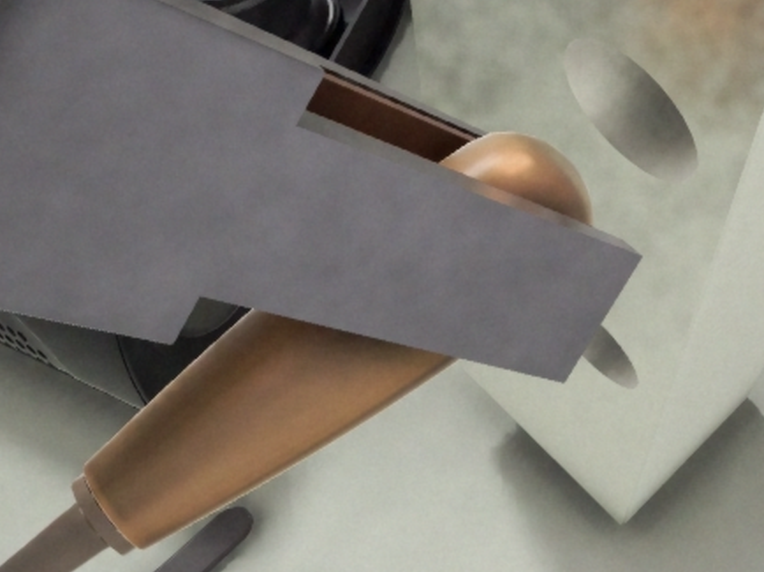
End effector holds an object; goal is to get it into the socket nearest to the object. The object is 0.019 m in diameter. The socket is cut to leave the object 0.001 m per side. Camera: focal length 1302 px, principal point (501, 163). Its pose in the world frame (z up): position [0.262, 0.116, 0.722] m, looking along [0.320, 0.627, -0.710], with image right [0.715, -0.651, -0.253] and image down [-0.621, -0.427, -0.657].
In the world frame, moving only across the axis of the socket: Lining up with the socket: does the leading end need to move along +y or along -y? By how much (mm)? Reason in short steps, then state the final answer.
Move down in the image ≈ -0.6 mm, along [0.00, -0.78, -0.63]
Move farther from the camera ≈ 0.2 mm, along [0.00, 0.63, -0.78]
y: -0.6 × -0.78 + 0.2 × 0.63 = 0.6 mm
Final answer: +y, 0.6 mm
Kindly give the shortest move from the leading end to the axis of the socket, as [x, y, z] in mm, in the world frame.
[0.0, 0.6, 0.2]
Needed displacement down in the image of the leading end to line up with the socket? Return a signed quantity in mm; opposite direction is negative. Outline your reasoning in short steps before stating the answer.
Leading end at (573, 168), socket at (628, 112)
Gap along the axis ≈ 9.9 mm
Pushed straight in, it lands at (632, 115)
Its miss has a component of 5.0 px down in the image
Scale that way ≈ 8.68 px/mm
Offset = 5.0 / 8.68 = 0.6 mm
Final answer: -0.6
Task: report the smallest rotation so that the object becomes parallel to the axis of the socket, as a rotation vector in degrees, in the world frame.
[0, 2, 7]
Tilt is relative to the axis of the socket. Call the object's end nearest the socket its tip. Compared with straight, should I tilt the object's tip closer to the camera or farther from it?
Farther from the camera.
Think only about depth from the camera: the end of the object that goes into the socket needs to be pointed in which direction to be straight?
Away from the camera
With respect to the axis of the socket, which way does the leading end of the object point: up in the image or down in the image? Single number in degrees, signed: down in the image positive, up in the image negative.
+5
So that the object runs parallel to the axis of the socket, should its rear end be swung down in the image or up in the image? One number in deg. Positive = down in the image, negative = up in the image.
+5
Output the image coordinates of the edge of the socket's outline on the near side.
(659, 84)
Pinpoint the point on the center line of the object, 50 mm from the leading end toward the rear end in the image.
(202, 446)
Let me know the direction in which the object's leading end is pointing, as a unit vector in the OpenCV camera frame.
[0.79, -0.58, 0.22]
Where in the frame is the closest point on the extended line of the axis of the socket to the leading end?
(569, 165)
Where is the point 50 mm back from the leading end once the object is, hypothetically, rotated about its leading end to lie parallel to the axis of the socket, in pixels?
(225, 478)
